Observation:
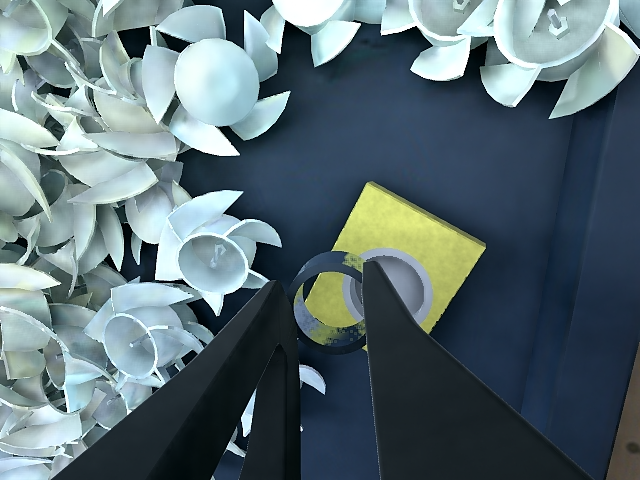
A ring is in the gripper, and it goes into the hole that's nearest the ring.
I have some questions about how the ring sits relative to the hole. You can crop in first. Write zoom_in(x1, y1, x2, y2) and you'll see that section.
zoom_in(260, 190, 450, 380)
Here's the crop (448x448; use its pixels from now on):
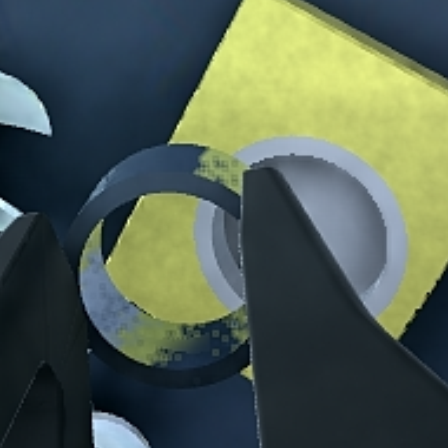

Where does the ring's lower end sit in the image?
(183, 244)

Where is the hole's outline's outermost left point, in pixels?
(211, 231)

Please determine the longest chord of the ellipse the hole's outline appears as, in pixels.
181 px

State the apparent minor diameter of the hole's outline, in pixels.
165 px

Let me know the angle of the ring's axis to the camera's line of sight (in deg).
21°

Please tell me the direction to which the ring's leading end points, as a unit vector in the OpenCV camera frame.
[0.15, -0.22, 0.96]

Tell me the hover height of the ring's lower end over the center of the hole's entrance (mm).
33 mm

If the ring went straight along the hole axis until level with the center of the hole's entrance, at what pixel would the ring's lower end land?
(253, 175)

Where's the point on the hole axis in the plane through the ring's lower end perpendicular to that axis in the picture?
(238, 329)

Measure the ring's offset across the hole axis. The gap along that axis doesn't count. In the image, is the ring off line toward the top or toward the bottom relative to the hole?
Toward the top

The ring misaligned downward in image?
No
